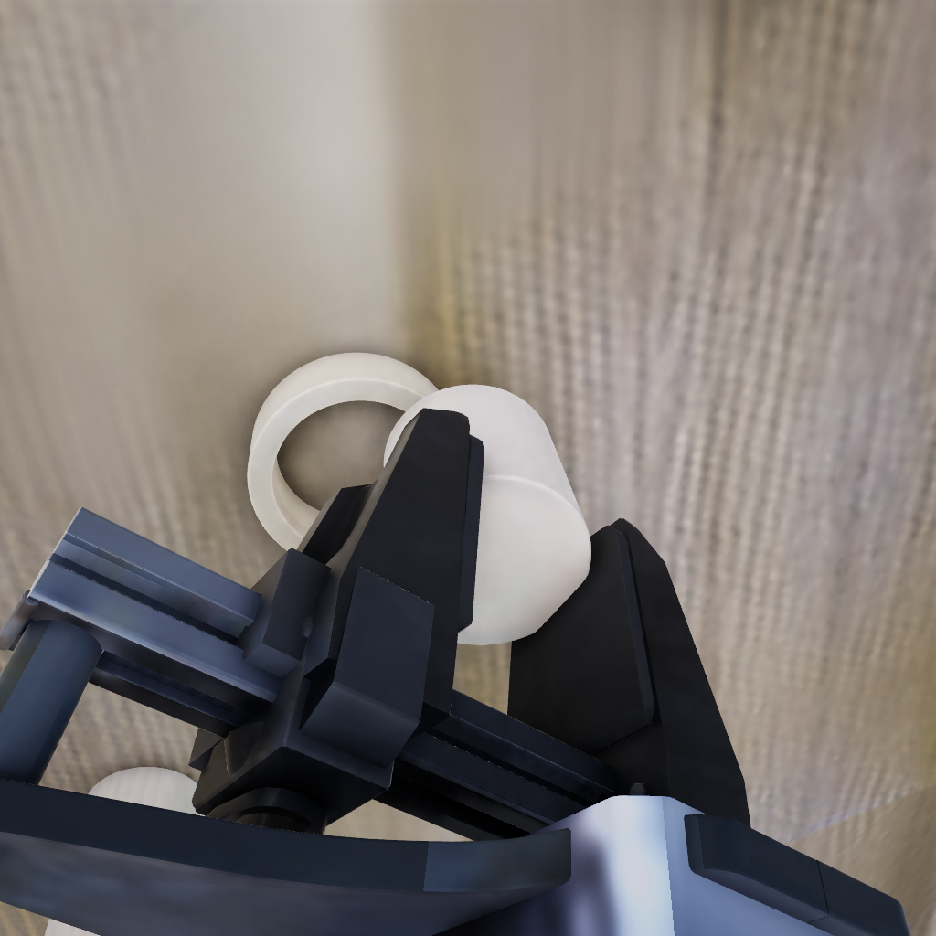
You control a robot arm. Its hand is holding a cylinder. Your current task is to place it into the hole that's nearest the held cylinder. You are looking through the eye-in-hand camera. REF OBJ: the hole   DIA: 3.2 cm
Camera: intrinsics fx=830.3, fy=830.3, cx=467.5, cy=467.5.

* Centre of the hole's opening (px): [360, 481]
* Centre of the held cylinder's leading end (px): [468, 462]
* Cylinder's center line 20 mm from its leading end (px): [481, 525]
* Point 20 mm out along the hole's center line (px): [366, 535]
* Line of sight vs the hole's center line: 27°
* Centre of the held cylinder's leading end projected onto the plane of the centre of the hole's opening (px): [455, 427]
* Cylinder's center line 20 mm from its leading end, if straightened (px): [490, 520]
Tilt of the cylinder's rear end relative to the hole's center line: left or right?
Left
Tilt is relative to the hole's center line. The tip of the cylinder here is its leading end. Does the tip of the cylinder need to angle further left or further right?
Further left
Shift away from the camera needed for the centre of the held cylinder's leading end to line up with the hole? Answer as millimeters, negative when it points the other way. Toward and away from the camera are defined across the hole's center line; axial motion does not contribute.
6.7
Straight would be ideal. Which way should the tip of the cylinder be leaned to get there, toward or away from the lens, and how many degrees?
Away from the lens, 2°
